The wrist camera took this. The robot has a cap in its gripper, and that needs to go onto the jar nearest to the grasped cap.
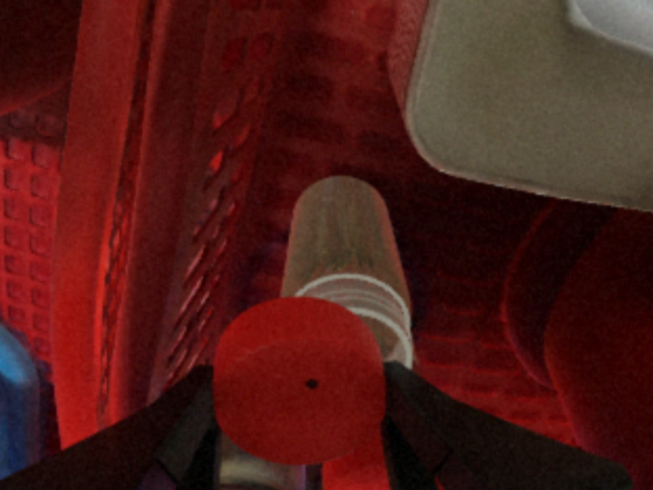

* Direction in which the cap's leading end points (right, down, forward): [-0.12, -0.29, 0.95]
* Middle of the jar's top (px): (348, 363)

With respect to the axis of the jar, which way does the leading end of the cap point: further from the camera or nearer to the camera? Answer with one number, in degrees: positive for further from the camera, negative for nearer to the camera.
1

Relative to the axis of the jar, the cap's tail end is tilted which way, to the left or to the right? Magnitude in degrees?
Right, 4°
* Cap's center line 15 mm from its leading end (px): (300, 404)
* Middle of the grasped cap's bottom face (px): (298, 366)
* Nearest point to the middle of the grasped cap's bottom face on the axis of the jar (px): (348, 372)

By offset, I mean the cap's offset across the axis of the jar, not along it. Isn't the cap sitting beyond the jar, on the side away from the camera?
No

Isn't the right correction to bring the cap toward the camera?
No
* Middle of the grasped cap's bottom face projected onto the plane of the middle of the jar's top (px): (298, 357)
